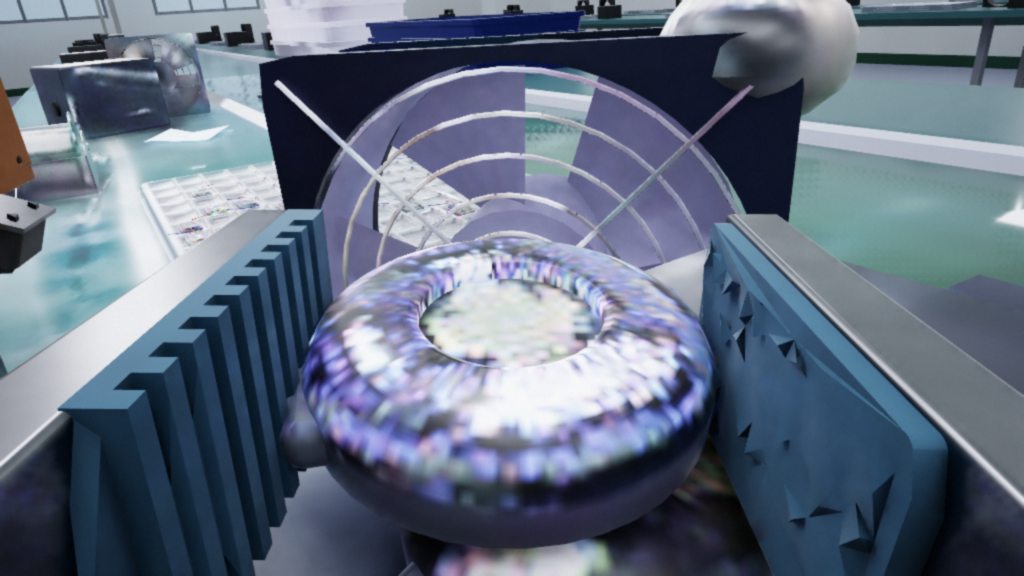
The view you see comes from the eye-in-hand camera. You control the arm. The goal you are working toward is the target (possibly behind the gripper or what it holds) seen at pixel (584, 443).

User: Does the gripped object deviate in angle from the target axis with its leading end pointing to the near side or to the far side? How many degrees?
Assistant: Far side, 7.3°
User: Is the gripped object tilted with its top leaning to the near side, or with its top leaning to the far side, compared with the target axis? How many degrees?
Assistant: Near side, 7.3°
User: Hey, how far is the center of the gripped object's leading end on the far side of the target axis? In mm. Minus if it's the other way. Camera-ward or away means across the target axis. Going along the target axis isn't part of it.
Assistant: 2.3
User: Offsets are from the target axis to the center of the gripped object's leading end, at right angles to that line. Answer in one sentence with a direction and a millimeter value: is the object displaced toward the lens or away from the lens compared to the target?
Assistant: It is displaced 2.3 mm away from the lens.
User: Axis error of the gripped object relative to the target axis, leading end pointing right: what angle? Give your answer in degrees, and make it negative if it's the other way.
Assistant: -4.5
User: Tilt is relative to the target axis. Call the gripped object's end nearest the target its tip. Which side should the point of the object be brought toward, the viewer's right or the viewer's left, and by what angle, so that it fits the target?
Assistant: The viewer's right, 4.5°
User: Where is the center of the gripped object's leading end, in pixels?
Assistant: (509, 392)
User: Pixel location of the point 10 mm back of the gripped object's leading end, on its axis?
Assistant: (510, 321)
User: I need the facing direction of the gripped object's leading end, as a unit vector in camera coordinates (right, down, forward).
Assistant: [-0.01, 0.86, 0.52]
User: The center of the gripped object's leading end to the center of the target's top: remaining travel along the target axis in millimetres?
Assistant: 6.0 mm
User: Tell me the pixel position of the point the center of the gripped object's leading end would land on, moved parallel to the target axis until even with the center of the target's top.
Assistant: (512, 434)
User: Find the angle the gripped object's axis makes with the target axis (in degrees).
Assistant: 8.5°
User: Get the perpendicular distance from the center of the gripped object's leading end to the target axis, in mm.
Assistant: 8.9 mm
